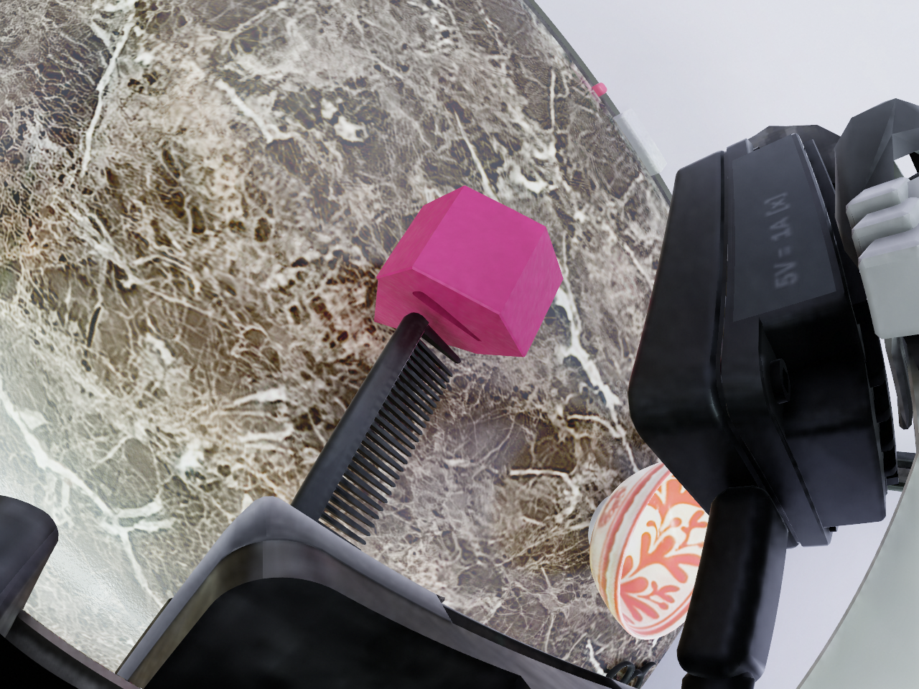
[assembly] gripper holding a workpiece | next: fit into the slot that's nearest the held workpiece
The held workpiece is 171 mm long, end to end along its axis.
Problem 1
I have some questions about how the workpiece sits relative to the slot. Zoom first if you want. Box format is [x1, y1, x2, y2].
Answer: [210, 130, 620, 540]
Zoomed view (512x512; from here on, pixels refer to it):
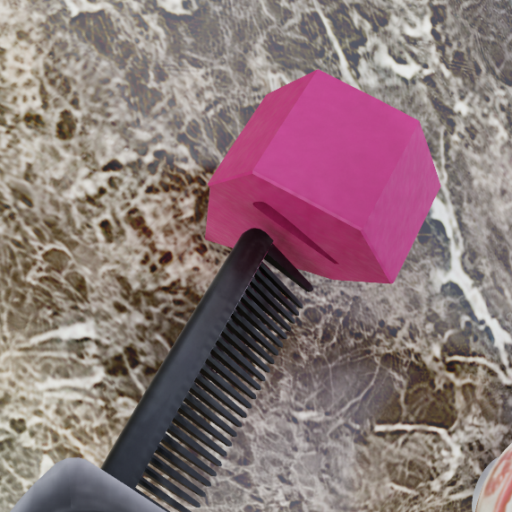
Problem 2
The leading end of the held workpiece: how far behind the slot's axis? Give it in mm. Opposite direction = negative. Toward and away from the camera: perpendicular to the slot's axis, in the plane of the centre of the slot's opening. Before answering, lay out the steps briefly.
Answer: Leading end at [283, 257], slot at [298, 234]
Gap along the axis ≈ 6.3 mm
Pushed straight in, it lands at [294, 237]
Its miss has a component of 4.8 px away from the viewer
Scale that way ≈ 1.12 px/mm
Offset = 4.8 / 1.12 = 4.3 mm
Answer: 4.3
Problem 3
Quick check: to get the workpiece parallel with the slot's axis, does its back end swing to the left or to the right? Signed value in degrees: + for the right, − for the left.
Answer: -1
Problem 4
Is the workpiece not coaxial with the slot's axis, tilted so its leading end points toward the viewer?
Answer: no
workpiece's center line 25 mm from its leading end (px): [244, 329]
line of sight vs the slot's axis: 73 deg
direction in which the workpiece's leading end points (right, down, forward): [0.35, -0.71, 0.62]
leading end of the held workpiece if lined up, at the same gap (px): [286, 254]
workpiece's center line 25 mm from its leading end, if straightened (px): [236, 339]
